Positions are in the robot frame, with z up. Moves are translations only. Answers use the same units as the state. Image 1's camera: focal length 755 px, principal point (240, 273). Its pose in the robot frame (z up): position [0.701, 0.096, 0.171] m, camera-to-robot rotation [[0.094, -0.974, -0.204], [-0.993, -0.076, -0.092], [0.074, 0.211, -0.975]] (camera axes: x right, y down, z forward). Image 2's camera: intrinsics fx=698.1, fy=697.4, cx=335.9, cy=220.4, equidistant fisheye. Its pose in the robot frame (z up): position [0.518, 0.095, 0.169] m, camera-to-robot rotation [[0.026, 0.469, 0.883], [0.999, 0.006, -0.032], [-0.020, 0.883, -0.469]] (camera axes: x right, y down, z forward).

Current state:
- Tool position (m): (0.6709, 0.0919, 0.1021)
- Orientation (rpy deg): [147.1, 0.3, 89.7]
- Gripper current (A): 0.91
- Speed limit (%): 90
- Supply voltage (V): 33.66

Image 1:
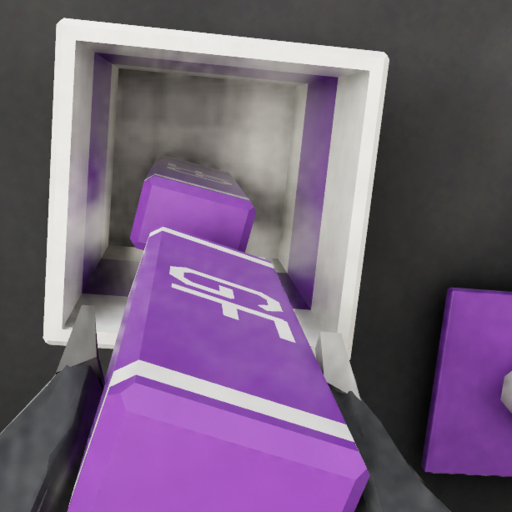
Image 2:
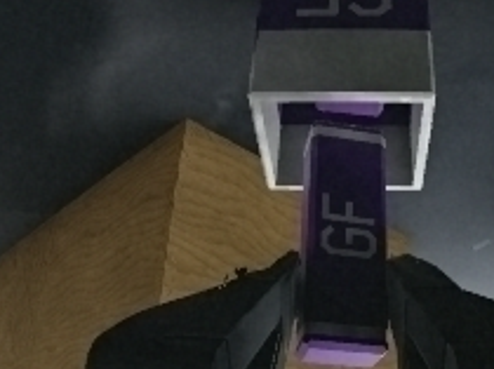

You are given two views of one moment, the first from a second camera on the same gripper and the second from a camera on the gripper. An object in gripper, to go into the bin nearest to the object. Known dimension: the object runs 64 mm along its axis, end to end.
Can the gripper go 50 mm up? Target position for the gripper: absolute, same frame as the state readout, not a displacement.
(0.6709, 0.0919, 0.1521)
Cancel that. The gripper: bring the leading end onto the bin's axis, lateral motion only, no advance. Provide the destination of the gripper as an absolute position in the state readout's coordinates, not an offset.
(0.6825, 0.0913, 0.1021)
